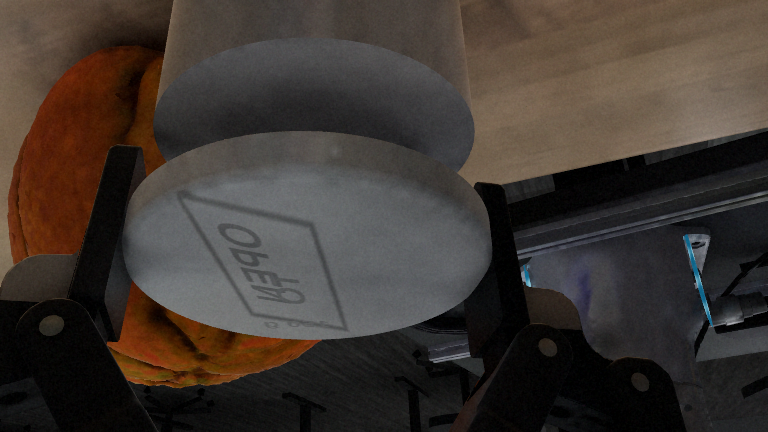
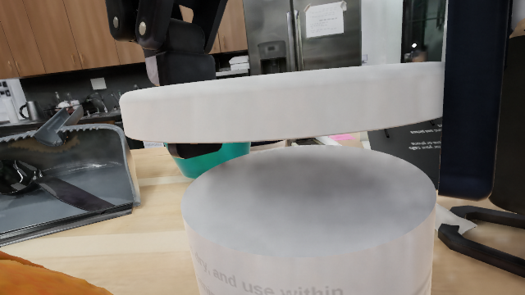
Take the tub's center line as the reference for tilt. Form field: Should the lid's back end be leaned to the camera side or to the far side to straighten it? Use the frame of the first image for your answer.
The back end should be leaned 3.7° to the far side.

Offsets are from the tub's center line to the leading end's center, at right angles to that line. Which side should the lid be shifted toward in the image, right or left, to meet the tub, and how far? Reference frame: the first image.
Right, 0.8 mm

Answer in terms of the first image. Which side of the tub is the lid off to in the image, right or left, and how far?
Left, 0.8 mm

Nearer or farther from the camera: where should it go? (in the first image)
nearer
